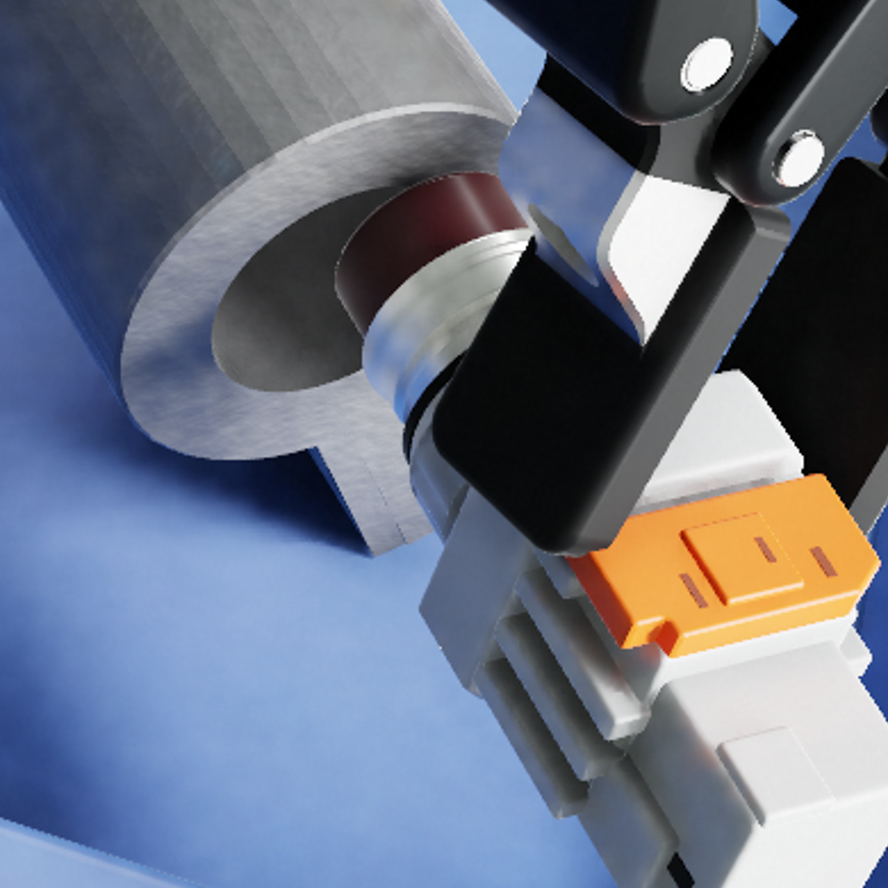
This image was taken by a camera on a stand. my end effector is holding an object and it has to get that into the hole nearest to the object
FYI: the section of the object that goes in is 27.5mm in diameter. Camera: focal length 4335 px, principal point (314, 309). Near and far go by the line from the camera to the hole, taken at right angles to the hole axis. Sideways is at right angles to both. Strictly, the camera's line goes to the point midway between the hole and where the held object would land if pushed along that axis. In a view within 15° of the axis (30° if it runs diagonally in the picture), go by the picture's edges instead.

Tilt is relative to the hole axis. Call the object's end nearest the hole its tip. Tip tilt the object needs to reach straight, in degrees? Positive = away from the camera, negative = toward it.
+2°
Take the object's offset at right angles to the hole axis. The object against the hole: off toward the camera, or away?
toward the camera
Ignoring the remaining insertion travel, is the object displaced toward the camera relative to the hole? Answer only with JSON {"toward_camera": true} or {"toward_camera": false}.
{"toward_camera": true}
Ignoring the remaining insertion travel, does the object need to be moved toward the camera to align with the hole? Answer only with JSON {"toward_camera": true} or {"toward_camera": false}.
{"toward_camera": false}
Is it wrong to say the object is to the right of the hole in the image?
No
